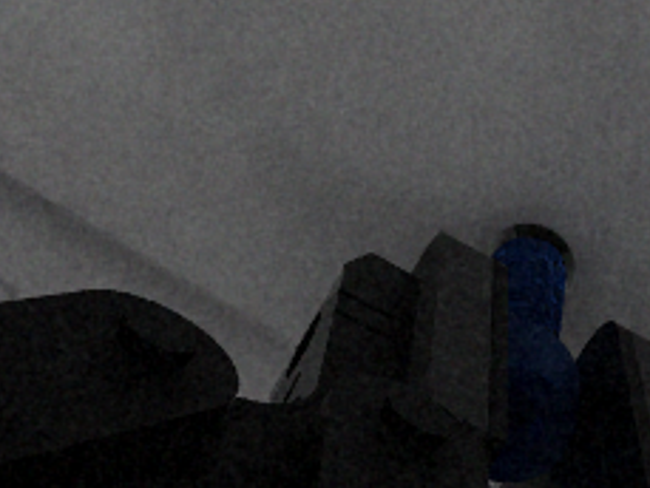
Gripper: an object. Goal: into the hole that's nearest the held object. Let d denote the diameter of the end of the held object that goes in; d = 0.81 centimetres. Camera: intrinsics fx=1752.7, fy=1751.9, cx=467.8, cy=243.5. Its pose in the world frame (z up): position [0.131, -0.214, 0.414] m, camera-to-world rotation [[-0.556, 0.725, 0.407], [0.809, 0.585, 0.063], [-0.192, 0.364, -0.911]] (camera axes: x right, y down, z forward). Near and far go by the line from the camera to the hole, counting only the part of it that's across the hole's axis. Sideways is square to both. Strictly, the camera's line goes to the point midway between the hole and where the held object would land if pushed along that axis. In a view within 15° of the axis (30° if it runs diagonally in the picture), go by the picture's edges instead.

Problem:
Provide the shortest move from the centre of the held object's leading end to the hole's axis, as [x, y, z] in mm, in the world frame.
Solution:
[0.0, 0.0, 0.0]

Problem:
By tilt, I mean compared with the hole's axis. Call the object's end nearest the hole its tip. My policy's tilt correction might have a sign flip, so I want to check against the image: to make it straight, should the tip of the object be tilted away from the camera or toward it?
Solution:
The tip should be tilted away from the camera.

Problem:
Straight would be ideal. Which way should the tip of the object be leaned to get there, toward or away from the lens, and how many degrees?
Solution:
Away from the lens, 4°

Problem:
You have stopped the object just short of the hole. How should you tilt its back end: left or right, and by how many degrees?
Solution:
Left, 7°

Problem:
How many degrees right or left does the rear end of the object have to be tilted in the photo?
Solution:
7° left.

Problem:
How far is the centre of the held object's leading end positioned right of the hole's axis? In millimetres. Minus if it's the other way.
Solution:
0
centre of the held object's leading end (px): (527, 272)
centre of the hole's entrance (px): (529, 265)
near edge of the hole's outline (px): (545, 228)
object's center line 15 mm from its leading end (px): (515, 348)
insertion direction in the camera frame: [0.19, -0.36, 0.91]
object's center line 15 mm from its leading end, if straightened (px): (501, 332)
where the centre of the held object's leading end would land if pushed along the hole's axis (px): (529, 266)
